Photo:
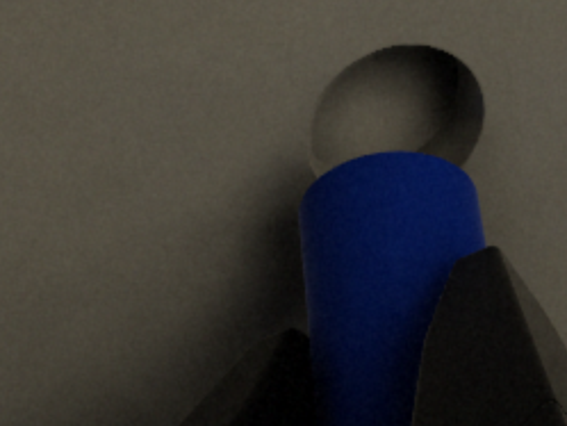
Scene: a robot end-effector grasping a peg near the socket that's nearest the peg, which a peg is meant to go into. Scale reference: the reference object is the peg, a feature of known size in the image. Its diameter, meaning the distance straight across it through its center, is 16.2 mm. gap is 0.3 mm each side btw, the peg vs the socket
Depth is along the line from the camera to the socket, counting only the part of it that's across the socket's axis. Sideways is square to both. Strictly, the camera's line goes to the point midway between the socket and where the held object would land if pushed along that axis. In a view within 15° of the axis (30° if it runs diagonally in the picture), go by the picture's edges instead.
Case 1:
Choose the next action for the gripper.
Tilt the peg's tail end 18° right and 12° toward the camera, pivoting on its leading end. Shift the peg 4 mm right and 1 mm toward the camera. Then push it straight in.

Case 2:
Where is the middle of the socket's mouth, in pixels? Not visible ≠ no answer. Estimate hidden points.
x=396, y=128

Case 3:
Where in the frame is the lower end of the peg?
x=388, y=204

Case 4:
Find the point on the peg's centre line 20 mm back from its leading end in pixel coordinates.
x=412, y=394

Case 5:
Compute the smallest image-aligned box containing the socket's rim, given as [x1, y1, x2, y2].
[308, 47, 483, 205]

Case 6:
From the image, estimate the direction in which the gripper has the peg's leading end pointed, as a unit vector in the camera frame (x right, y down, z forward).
[-0.12, -0.78, 0.62]

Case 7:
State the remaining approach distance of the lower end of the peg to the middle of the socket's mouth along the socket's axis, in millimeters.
8 mm

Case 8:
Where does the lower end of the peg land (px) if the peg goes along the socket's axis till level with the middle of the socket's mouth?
x=362, y=160
